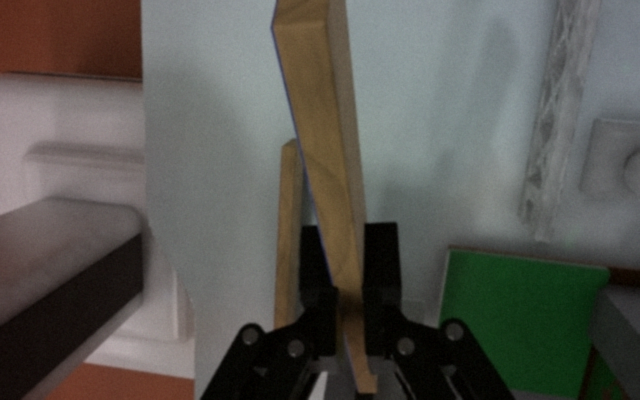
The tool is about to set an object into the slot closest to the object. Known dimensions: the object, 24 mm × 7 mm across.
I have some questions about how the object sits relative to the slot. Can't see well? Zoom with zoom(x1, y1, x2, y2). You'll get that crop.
zoom(230, 140, 490, 400)
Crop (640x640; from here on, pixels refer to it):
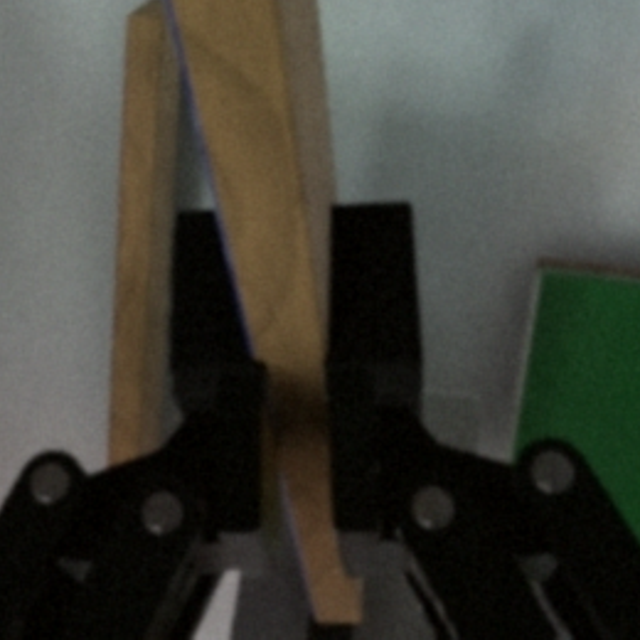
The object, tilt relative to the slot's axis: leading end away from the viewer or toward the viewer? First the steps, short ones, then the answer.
Leading end at [339, 540]
50 mm back along its center line: [317, 395]
If it were straight, that would be at [360, 365]
The difference has a component of 34.6 px toward the viewer
At about 7.39 px/mm, that's 34.6 / 7.39 = 4.7 mm
Its rear end leans asin(4.7 / 50) = 5° that way, so its leading end points away from the viewer
Answer: away
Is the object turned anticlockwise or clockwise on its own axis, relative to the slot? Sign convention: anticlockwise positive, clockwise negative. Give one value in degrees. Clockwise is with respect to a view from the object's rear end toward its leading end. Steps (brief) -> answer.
Across its leading end, its midline runs from [316, 539] to [363, 541]
Matched to the slot, that would run from [316, 537] to [363, 543]
So it's rolled about 5° anticlockwise
Answer: 5
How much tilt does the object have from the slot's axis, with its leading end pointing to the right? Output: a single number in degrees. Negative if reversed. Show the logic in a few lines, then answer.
Leading end at [339, 540]
50 mm back along its center line: [317, 395]
If it were straight, that would be at [360, 365]
The difference has a component of 38.9 px to the left
At about 8.52 px/mm, that's 38.9 / 8.52 = 4.6 mm
Its rear end leans asin(4.6 / 50) = 5° that way, so its leading end points to the right
Answer: 5
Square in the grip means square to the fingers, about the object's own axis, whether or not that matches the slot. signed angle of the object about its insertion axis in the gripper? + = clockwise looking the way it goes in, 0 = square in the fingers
+3°
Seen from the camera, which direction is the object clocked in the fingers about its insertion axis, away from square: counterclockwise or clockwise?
clockwise
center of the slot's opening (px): [337, 567]
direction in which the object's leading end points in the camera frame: [0.13, 0.59, 0.80]
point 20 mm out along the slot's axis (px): [343, 511]
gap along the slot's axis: 10.2 mm
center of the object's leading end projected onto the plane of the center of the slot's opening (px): [336, 567]
